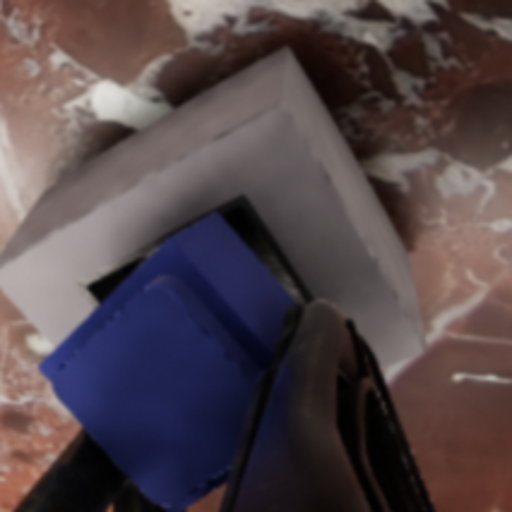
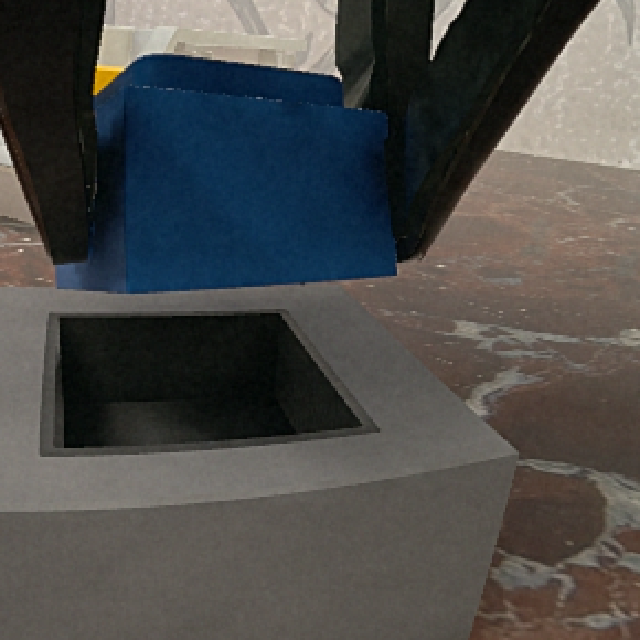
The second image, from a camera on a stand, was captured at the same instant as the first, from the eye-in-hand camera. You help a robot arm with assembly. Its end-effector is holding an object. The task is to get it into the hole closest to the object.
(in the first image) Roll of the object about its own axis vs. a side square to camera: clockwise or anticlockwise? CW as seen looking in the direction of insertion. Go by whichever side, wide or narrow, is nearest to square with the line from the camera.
Clockwise

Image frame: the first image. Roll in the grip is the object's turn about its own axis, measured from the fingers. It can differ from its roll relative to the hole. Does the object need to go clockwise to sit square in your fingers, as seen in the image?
Yes

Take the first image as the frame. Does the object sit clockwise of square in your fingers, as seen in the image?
No

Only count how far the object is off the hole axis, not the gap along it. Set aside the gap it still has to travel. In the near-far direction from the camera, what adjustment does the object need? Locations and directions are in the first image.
Move it farther from the camera.

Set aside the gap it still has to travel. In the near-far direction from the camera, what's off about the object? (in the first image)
It's too near the camera.

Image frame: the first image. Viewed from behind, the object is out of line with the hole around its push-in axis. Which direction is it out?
Counterclockwise

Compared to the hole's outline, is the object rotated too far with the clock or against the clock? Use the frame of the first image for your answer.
against

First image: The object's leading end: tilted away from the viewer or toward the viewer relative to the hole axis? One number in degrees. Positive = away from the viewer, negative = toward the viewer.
14

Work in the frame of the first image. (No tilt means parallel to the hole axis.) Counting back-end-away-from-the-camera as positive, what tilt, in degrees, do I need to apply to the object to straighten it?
14 degrees

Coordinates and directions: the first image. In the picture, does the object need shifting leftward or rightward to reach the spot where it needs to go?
It needs shifting leftward.

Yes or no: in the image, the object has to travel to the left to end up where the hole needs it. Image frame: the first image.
Yes
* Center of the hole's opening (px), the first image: (211, 316)
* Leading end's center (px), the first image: (214, 343)
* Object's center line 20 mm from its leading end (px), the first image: (168, 393)
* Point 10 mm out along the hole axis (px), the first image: (203, 351)
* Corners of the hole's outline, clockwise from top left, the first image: (85, 286), (240, 204), (335, 347), (187, 406)
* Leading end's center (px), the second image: (212, 285)
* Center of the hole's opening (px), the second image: (188, 368)
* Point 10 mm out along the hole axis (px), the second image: (190, 293)
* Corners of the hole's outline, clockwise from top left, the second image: (58, 316), (279, 312), (364, 426), (53, 448)
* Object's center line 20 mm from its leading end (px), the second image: (206, 122)
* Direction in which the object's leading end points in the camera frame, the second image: [0.06, 0.99, -0.12]
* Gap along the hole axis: 10.7 mm
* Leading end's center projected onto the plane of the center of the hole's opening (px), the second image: (209, 363)
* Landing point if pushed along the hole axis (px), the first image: (221, 306)

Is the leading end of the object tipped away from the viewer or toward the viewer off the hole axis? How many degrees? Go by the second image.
Toward, 19°
